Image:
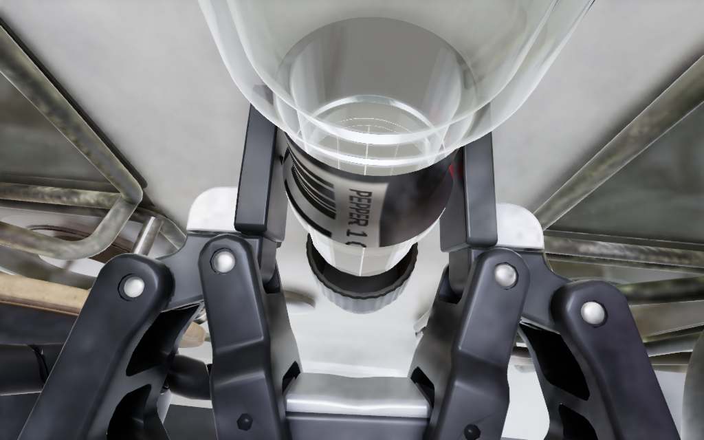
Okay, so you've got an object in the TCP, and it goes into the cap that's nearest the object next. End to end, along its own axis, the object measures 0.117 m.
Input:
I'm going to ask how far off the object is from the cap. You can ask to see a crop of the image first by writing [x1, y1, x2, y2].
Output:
[160, 0, 570, 410]
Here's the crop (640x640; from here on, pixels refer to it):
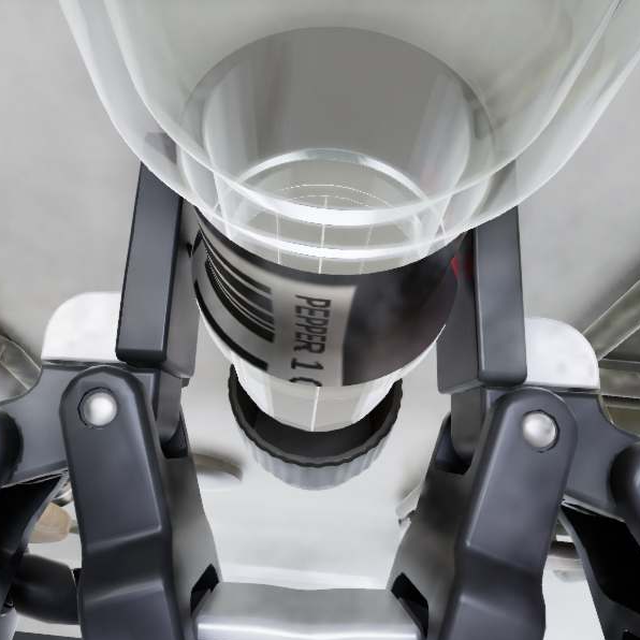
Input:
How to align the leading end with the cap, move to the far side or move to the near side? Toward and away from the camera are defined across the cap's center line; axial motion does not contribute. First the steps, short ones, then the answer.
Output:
Leading end at (315, 356), cap at (315, 379)
Gap along the axis ≈ 7.4 mm
Pushed straight in, it lands at (315, 369)
Its miss has a component of 10.2 px to the far side
Scale that way ≈ 3.66 px/mm
Offset = 10.2 / 3.66 = 2.8 mm
=> near side
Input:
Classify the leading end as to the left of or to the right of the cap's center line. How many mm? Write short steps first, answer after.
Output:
Leading end at (315, 356), cap at (315, 379)
Gap along the axis ≈ 7.4 mm
Pushed straight in, it lands at (315, 369)
Its miss has a component of 0.5 px left
Scale that way ≈ 4.04 px/mm
Offset = 0.5 / 4.04 = 0.1 mm
=> left, 0.1 mm
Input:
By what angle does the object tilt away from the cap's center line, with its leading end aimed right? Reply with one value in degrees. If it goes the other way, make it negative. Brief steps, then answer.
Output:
Leading end at (315, 356)
50 mm back along its center line: (328, 231)
If it were straight, that would be at (321, 205)
The difference has a component of 7.6 px right
At about 6.7 px/mm, that's 7.6 / 6.7 = 1.1 mm
Its tail end leans asin(1.1 / 50) = 1° that way, so its leading end points left
=> -1
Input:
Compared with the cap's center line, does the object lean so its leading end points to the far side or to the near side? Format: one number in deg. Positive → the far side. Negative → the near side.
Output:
6
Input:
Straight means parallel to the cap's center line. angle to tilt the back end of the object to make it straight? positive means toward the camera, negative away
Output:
-6°
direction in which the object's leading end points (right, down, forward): [-0.01, 0.39, 0.92]
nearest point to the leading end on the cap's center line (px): (315, 366)
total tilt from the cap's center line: 6 degrees
